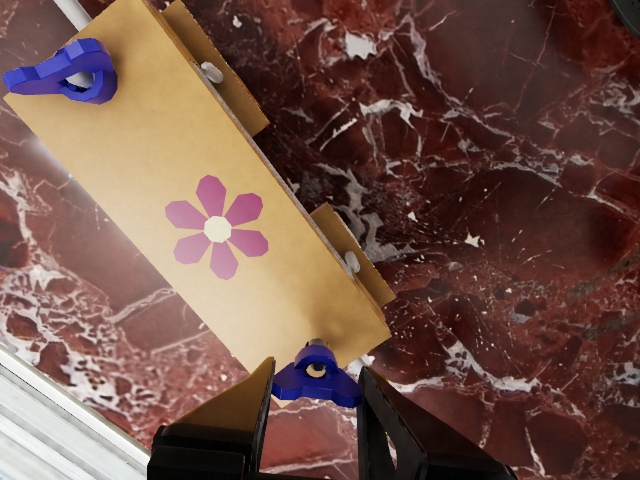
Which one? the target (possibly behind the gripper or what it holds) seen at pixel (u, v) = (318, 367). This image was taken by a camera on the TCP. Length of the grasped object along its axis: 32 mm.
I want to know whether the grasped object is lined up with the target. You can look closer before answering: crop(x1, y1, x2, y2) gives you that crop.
crop(280, 320, 380, 420)
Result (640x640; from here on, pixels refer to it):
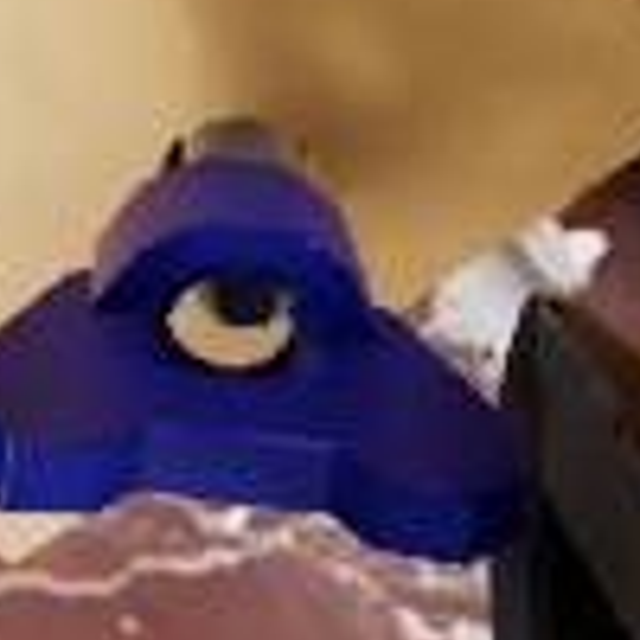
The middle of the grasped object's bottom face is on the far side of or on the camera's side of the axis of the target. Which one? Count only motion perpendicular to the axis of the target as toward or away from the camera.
Camera's side
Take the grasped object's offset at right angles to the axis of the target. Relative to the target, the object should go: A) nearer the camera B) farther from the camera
B
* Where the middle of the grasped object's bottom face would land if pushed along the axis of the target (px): (225, 272)
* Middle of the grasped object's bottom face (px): (225, 287)
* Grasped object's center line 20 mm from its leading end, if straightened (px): (234, 456)
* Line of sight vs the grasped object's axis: 24°
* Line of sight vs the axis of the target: 34°
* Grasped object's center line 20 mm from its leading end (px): (233, 414)
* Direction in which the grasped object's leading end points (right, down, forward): [-0.04, -0.09, 0.99]
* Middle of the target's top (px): (246, 301)
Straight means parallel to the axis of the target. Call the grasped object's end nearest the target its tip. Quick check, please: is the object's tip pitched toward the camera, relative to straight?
No
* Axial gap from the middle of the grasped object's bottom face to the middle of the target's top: 2.0 mm
